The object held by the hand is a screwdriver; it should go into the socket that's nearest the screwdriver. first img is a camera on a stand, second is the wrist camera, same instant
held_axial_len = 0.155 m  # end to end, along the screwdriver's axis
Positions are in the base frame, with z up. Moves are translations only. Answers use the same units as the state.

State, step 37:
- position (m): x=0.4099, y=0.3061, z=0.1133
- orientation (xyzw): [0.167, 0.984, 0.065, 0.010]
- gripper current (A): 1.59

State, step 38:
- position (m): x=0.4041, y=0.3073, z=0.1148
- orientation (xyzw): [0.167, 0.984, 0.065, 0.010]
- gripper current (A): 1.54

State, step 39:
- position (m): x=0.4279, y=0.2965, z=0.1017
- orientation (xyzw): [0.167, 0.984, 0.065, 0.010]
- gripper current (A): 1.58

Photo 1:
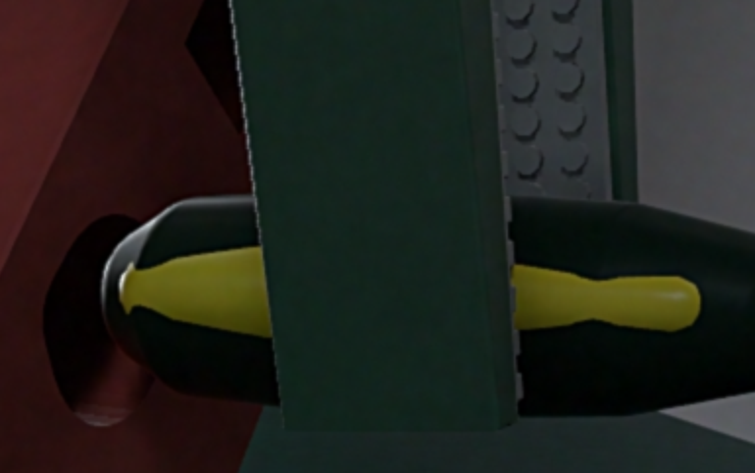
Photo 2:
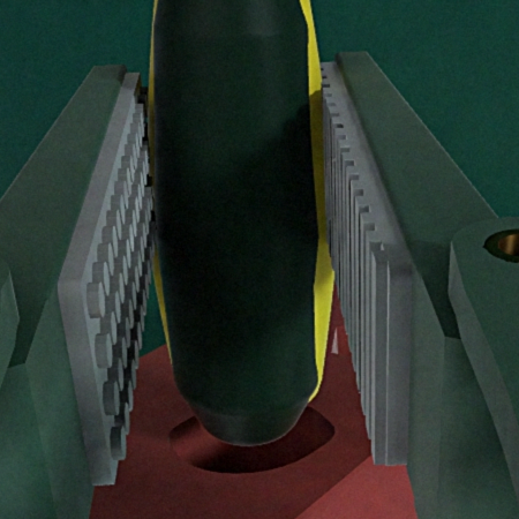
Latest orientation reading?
[0.167, 0.984, 0.065, 0.010]
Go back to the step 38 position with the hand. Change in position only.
x=-0.0238, y=0.0108, z=0.0131
